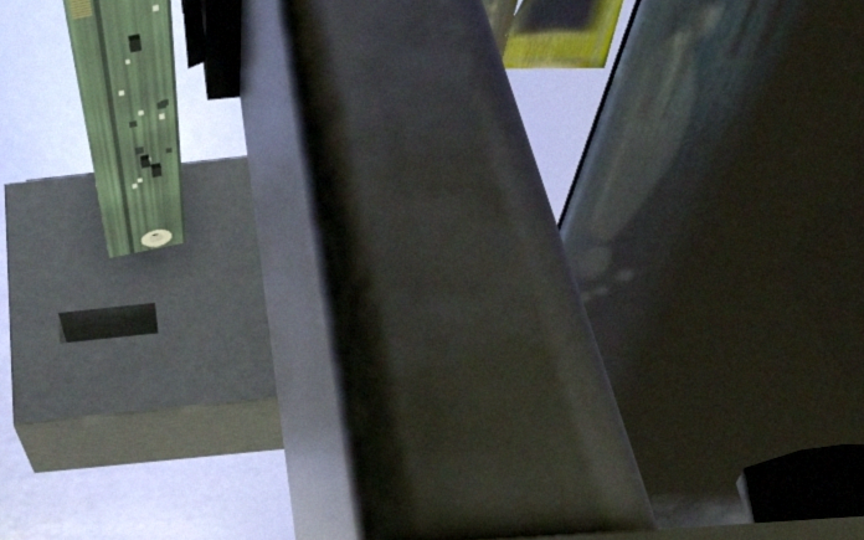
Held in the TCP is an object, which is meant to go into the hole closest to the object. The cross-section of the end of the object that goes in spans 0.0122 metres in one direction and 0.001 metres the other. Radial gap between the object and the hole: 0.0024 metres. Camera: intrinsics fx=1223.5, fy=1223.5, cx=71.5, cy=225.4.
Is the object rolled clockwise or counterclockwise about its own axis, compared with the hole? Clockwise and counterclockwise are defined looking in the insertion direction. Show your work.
Across its leading end, its midline runs from [108, 255] to [185, 239]
Matched to the hole, that would run from [108, 251] to [186, 243]
So it's rolled about 6° counterclockwise
So: counterclockwise

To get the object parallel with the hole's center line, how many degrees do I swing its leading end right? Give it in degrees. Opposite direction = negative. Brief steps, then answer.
Leading end at [147, 247]
50 mm back along its center line: [123, 50]
If it were straight, that would be at [121, 48]
The difference has a component of 1.8 px right
At about 8.31 px/mm, that's 1.8 / 8.31 = 0.2 mm
Its tail end leans asin(0.2 / 50) = 0° that way
So: 0

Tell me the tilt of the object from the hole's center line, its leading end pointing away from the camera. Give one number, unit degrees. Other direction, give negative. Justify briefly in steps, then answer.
If it were straight, the object would be seen about 29° from end-on
It's seen about 29° from end-on
Its tail end leans 29 - 29 = 0°
So: 0
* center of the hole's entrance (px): [107, 322]
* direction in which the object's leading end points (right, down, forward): [0.11, 0.49, 0.86]
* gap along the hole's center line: 23.6 mm
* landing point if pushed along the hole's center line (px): [155, 313]
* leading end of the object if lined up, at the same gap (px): [93, 258]
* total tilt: 0°
